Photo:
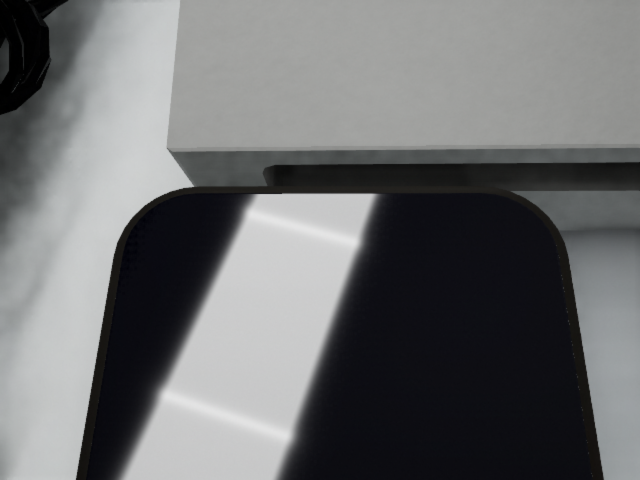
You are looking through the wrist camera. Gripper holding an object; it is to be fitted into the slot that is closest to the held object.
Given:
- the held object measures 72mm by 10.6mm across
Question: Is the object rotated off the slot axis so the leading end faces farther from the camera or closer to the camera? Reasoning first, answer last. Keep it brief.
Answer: If it were straight, the object would be seen about 70° from end-on
It's seen about 62° from end-on
Its tail end leans 70 - 62 = 8° closer to the camera, so its leading end points farther from the camera
Answer: Farther
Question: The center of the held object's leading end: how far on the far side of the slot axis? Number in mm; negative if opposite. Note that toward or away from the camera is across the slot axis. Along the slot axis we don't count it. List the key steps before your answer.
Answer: Leading end at (338, 194), slot at (468, 178)
Gap along the axis ≈ 5.9 mm
Pushed straight in, it lands at (338, 162)
Its miss has a component of 21.0 px closer to the camera
Scale that way ≈ 2.15 px/mm
Offset = 21.0 / 2.15 = 9.8 mm
Answer: -9.8
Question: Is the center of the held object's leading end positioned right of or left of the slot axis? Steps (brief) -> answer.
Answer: Leading end at (338, 194), slot at (468, 178)
Gap along the axis ≈ 5.9 mm
Pushed straight in, it lands at (338, 162)
Its miss has a component of 129.2 px left
Scale that way ≈ 5.67 px/mm
Offset = 129.2 / 5.67 = 22.8 mm
Answer: Left
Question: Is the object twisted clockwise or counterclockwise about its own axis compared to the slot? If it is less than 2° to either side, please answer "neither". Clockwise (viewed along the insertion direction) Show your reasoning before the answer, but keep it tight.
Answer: Across its leading end, its midline runs from (171, 194) to (509, 194)
Matched to the slot, that would run from (171, 196) to (510, 193)
So it's rolled about 1° clockwise
Answer: neither
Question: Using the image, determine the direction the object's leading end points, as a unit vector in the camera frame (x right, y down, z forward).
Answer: [0.02, -0.92, 0.40]
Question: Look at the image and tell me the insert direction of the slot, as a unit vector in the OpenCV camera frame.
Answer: [0.02, -0.96, 0.27]
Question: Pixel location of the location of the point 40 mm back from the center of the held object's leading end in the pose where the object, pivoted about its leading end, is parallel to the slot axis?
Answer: (336, 442)
